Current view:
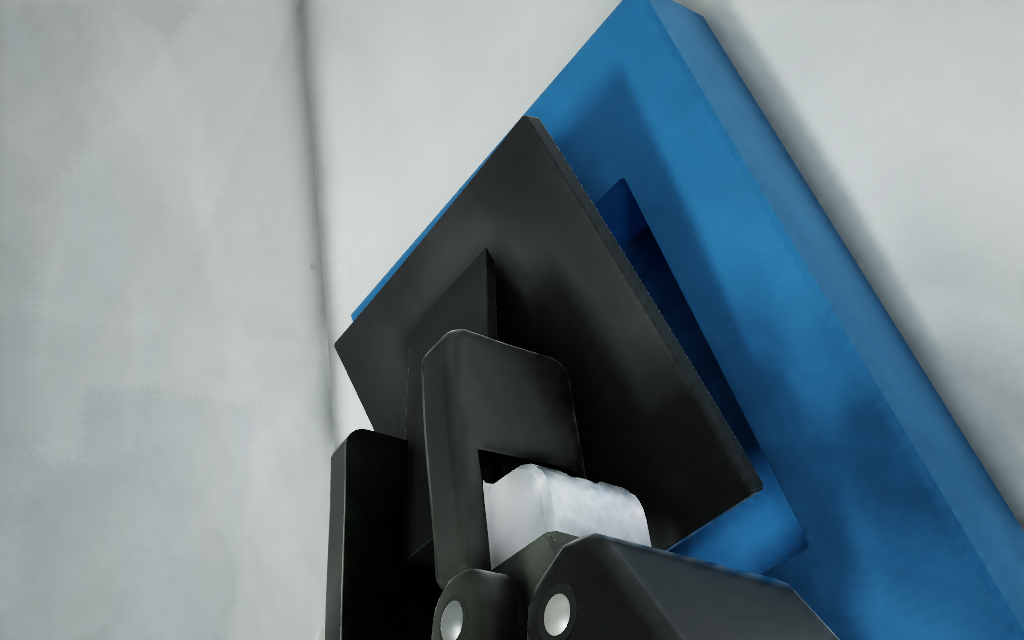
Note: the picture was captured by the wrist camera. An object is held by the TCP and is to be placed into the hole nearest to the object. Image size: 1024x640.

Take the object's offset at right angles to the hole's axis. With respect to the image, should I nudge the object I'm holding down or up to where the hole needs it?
down
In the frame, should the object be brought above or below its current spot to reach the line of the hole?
Below
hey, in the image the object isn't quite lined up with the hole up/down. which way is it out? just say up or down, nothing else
up
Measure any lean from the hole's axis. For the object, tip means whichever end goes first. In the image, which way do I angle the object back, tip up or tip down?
Tip down
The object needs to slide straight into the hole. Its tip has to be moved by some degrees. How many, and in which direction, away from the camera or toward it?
4 degrees, toward the camera.
